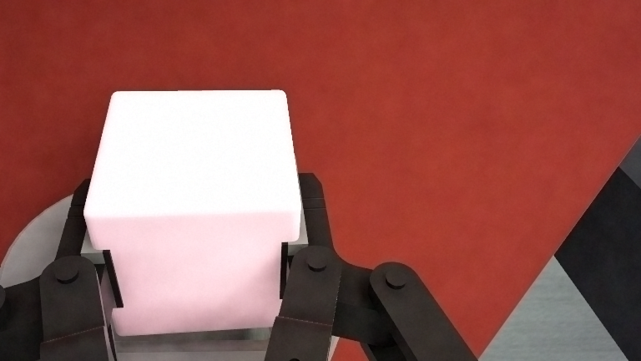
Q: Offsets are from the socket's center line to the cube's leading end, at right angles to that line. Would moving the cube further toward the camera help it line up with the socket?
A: No

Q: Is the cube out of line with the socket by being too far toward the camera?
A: Yes

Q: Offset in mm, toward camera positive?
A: 3.3 mm

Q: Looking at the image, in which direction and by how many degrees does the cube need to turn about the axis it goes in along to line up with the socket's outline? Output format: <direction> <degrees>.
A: counterclockwise 4

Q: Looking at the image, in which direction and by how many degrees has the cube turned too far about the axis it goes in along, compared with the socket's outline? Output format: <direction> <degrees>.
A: clockwise 4

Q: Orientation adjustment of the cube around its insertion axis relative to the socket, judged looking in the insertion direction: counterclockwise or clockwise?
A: counterclockwise

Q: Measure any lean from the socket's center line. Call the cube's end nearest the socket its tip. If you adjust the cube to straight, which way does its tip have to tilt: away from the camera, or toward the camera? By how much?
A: Toward the camera, 6 degrees

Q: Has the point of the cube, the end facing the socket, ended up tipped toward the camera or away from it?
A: Away from it

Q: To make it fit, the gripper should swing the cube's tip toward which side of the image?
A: Left

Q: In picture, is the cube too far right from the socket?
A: Yes

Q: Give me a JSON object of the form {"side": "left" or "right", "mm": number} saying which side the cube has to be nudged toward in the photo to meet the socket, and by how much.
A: {"side": "left", "mm": 7.0}

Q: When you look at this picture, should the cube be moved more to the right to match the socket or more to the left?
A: left
